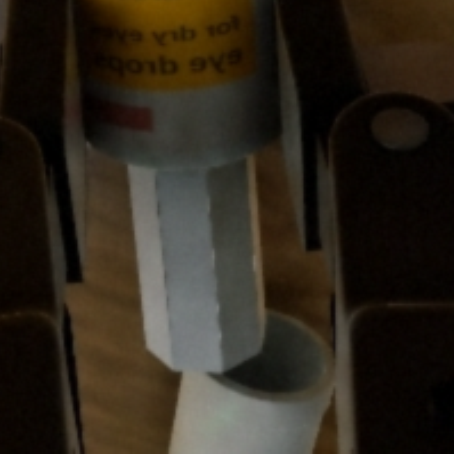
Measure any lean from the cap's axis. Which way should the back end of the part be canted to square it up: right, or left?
It should be canted right.
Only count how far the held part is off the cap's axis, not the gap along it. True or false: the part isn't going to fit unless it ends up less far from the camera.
False
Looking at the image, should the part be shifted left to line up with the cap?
No
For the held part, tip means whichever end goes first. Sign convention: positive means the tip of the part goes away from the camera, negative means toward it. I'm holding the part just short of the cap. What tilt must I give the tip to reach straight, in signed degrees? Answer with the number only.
-4
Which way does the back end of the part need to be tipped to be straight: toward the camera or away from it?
The back end needs to be tipped away from the camera.
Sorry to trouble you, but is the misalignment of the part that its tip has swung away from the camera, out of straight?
Yes
